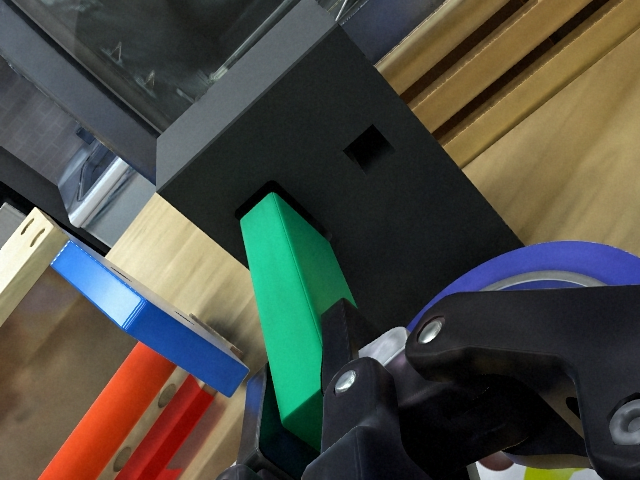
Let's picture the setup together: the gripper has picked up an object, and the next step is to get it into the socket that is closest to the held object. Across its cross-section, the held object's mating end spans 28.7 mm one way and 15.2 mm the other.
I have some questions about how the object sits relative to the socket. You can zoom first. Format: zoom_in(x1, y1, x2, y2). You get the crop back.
zoom_in(100, 120, 410, 430)
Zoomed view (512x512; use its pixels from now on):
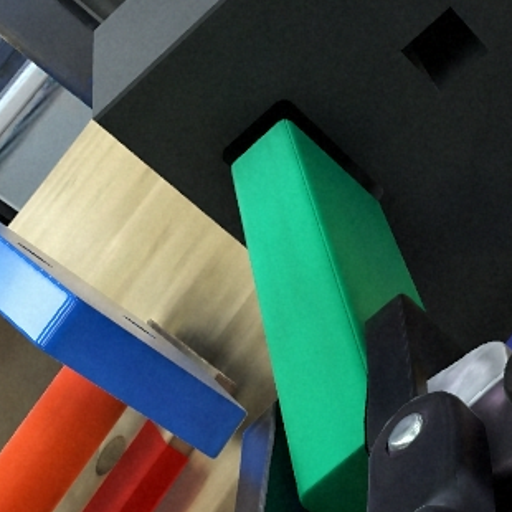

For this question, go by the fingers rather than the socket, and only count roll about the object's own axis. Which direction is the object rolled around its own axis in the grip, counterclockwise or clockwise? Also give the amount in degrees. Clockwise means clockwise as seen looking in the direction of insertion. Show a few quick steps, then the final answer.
Across its leading end, its midline runs from (278, 213) to (335, 161)
Square in the fingers, that would run from (279, 213) to (335, 161)
So it's rolled about 1° clockwise
Final answer: 1° clockwise

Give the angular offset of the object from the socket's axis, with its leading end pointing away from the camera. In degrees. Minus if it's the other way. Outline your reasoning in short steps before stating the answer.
If it were straight, the object would be seen about 30° from end-on
It's seen about 29° from end-on
Its rear end leans 30 - 29 = 1° towards the camera, so its leading end points away from the camera
Final answer: +1

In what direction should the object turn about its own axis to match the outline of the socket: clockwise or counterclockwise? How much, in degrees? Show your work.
Across its leading end, its midline runs from (278, 213) to (335, 161)
Matched to the socket, that would run from (278, 212) to (336, 162)
So it's rolled about 0°
Final answer: 0°

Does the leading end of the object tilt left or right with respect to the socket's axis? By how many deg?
0°

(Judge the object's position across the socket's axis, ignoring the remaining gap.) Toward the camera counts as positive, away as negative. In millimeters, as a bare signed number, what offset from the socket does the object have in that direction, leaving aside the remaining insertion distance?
1.9

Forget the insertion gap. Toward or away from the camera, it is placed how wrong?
Too much toward the camera
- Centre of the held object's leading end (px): (307, 187)
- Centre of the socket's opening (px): (304, 174)
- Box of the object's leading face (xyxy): [226, 114, 383, 255]
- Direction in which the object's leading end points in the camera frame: [-0.19, -0.47, 0.86]
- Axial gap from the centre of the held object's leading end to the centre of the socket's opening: 8.5 mm
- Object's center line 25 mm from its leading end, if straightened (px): (328, 255)
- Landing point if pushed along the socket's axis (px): (300, 167)
